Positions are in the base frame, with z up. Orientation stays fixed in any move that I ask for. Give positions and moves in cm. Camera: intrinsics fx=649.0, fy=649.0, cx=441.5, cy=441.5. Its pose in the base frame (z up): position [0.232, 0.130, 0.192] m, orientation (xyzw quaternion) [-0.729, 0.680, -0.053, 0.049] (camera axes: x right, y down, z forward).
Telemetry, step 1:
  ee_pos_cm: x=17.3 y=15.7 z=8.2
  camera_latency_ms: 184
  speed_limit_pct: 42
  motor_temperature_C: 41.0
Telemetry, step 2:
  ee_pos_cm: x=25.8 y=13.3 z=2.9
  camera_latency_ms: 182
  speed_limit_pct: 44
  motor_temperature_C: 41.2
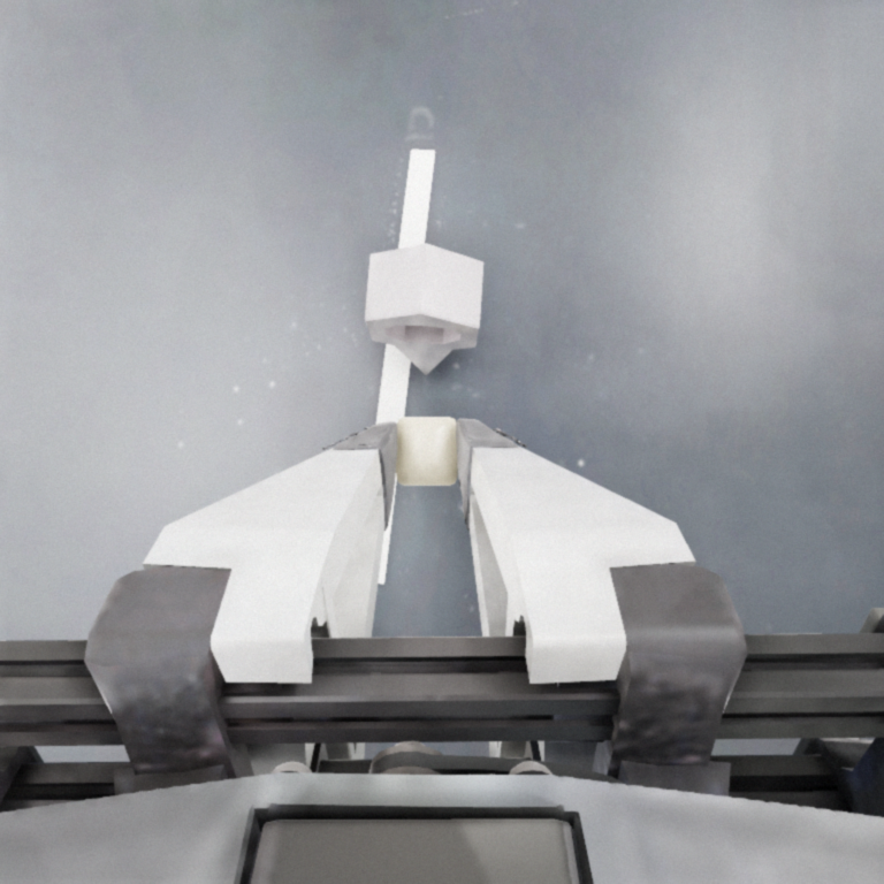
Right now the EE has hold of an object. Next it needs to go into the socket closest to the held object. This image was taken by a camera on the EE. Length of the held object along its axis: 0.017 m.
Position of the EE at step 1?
x=17.3 y=15.7 z=8.2
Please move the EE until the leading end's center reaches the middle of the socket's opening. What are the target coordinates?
x=28.0 y=13.6 z=2.9
